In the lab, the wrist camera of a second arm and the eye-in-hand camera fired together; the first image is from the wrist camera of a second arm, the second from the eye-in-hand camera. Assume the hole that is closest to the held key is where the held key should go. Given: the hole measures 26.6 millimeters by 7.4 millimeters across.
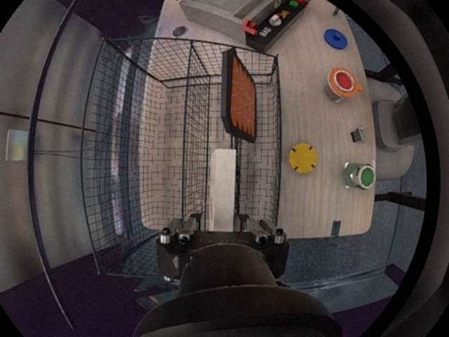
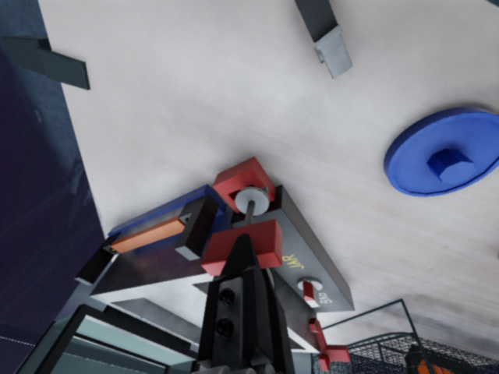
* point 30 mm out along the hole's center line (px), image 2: (235, 218)
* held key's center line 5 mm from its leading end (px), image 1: (305, 0)
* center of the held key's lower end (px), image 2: (254, 191)
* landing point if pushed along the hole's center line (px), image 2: (255, 184)
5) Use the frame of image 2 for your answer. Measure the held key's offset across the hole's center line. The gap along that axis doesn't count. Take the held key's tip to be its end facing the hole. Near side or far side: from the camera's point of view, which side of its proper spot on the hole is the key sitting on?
Near side
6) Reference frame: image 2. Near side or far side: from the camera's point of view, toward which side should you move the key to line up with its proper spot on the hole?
Far side
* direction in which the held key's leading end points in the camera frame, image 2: [0.14, -0.56, 0.82]
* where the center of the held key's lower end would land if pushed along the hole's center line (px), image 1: (304, 4)
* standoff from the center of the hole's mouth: 8.3 mm
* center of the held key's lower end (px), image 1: (305, 2)
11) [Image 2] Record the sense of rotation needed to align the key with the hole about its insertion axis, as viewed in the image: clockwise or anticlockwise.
anticlockwise
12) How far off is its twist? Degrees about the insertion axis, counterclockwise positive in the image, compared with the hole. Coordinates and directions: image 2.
-7.5
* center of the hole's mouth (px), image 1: (299, 2)
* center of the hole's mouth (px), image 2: (242, 192)
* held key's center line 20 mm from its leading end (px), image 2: (250, 207)
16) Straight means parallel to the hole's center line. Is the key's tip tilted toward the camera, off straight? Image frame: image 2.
No.
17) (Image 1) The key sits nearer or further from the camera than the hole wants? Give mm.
Nearer, 2.4 mm.
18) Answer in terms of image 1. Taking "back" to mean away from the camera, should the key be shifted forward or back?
back
